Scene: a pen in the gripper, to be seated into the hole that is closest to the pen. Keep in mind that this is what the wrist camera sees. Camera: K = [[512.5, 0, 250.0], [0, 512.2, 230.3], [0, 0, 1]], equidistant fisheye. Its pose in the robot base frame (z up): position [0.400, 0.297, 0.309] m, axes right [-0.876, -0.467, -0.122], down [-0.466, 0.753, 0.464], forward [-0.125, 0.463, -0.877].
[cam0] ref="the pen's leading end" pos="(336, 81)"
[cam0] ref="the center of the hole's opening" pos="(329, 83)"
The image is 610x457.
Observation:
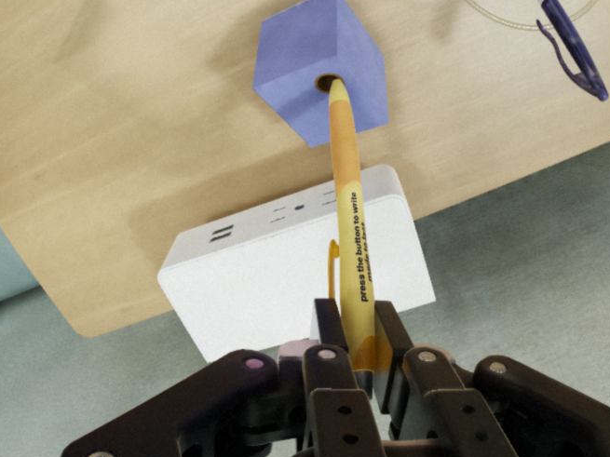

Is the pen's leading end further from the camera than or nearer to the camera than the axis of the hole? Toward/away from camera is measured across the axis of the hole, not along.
Nearer

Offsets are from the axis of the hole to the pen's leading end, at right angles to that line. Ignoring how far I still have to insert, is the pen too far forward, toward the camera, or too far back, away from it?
It's too far forward.

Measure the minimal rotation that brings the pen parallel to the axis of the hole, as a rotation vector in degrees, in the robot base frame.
[-5, 1, -2]

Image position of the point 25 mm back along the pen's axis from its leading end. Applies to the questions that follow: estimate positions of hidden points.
(341, 122)

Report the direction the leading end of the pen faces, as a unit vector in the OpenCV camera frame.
[0.03, -0.86, 0.51]

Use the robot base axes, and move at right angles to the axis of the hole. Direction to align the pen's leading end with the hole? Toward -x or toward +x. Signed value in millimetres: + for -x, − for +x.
-1.7

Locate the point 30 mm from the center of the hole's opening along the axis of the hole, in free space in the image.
(328, 135)

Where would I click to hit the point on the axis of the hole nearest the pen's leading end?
(329, 86)

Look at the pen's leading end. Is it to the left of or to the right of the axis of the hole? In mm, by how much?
3.3 mm right

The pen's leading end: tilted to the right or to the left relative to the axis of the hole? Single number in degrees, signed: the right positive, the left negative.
-5

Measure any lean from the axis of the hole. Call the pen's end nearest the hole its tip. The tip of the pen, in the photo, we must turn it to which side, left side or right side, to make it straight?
right

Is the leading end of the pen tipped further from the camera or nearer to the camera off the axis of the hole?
Further

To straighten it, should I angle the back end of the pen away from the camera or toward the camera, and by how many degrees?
Away from the camera, 4 degrees

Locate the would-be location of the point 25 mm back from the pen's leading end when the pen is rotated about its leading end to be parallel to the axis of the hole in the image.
(336, 124)

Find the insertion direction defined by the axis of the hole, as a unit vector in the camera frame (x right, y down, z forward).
[0.10, -0.89, 0.45]

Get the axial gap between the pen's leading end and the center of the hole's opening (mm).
1.5

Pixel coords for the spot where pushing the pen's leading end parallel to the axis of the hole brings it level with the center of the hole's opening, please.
(336, 79)
